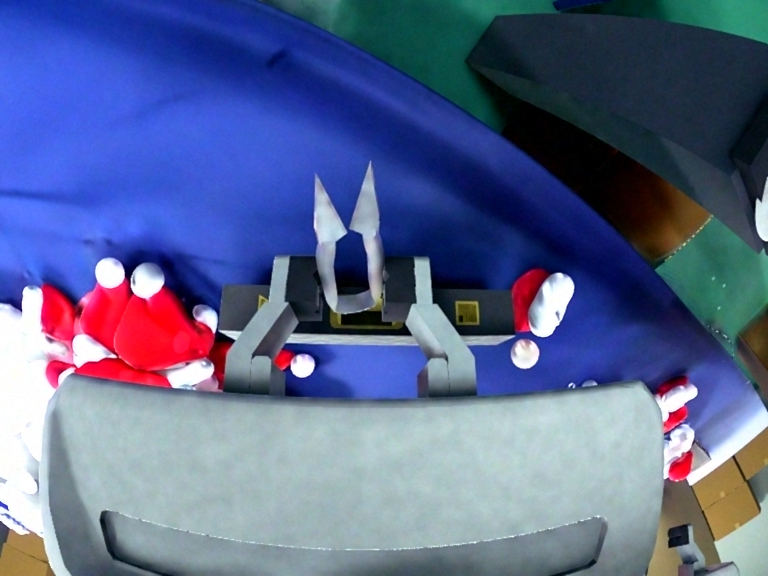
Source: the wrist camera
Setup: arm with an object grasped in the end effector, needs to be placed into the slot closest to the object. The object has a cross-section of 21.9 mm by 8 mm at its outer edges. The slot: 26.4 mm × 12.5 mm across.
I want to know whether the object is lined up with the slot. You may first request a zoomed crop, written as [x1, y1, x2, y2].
[250, 190, 420, 360]
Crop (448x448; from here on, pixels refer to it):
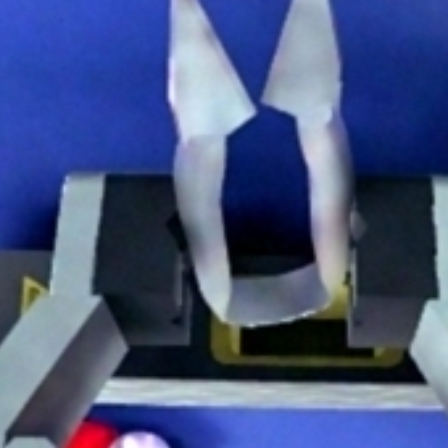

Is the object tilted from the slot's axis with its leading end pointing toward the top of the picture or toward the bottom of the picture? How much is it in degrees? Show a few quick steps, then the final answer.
Leading end at [275, 300]
50 mm back along its center line: [265, 187]
If it were straight, that would be at [266, 192]
The difference has a component of 4.4 px toward the top of the picture
At about 7.82 px/mm, that's 4.4 / 7.82 = 0.6 mm
Its rear end leans asin(0.6 / 50) = 1° that way, so its leading end points toward the bottom of the picture
Answer: down, 1 degree

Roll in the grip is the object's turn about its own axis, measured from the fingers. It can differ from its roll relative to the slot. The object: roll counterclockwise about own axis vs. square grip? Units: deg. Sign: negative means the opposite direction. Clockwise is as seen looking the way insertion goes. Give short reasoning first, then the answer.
Across its leading end, its midline runs from [245, 305] to [305, 295]
Square in the fingers, that would run from [244, 300] to [305, 300]
So it's rolled about 11° counterclockwise
Answer: +11

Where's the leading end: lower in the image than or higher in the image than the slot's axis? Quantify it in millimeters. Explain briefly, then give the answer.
Leading end at [275, 300], slot at [308, 320]
Gap along the axis ≈ 2.2 mm
Pushed straight in, it lands at [275, 303]
Its miss has a component of 16.5 px toward the top of the picture
Scale that way ≈ 5.69 px/mm
Offset = 16.5 / 5.69 = 2.9 mm
Answer: higher, 2.9 mm

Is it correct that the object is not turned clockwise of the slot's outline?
Yes

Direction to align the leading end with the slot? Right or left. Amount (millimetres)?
right, 5.6 mm
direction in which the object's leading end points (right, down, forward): [-0.05, 0.31, 0.95]
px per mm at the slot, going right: 5.9
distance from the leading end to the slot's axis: 6.3 mm
